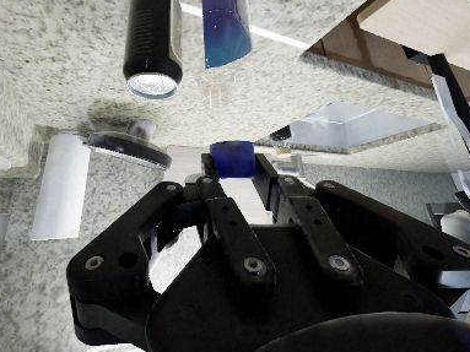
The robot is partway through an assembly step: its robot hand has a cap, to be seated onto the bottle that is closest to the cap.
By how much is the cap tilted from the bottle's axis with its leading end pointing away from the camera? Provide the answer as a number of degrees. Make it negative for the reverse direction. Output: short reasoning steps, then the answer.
If it were straight, the cap would be seen about 73° from end-on
It's seen about 78° from end-on
Its back end leans 78 - 73 = 5° further from the camera, so its leading end points nearer to the camera
Answer: -5

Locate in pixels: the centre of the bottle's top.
[217, 101]

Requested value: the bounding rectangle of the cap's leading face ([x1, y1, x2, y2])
[209, 140, 253, 149]

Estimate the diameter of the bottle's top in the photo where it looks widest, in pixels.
33 px

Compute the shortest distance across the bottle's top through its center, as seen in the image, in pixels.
15 px

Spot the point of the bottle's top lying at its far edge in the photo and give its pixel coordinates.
[218, 109]

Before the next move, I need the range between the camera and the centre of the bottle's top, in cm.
18.4 cm

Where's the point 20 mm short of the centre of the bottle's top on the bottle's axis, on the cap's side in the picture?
[218, 126]

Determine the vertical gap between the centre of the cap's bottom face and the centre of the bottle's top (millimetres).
35.9 mm

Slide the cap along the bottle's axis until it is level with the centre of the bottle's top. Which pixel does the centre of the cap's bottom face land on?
[227, 99]

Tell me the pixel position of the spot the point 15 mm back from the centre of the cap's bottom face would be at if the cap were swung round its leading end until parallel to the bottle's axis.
[233, 166]

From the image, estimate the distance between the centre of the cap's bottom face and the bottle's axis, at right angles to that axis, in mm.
8.2 mm
